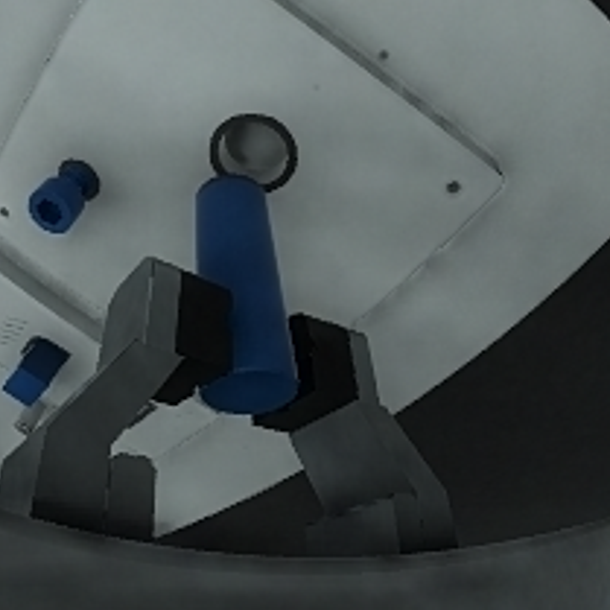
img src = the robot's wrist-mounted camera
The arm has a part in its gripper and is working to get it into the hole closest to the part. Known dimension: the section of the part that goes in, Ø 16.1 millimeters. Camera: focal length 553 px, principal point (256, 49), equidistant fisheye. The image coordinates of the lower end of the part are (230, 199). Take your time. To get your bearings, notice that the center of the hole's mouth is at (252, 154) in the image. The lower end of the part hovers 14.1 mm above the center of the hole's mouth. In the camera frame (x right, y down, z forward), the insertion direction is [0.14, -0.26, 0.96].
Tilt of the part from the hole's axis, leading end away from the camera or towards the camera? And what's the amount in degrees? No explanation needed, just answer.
towards, 6°
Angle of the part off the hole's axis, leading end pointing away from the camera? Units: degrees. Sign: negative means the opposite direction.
-6
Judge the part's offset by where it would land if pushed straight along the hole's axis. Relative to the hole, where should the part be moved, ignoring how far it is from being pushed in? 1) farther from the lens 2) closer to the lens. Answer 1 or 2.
2
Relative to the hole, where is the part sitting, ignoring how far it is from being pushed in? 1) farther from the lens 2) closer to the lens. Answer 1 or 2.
1
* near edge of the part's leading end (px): (241, 172)
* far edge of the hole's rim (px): (242, 183)
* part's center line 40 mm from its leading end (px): (242, 347)
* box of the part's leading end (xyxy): [195, 171, 266, 225]
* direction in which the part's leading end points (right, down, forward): [-0.09, -0.43, 0.90]
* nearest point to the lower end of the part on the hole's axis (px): (243, 182)
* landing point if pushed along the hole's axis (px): (241, 171)
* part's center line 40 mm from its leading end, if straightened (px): (187, 319)
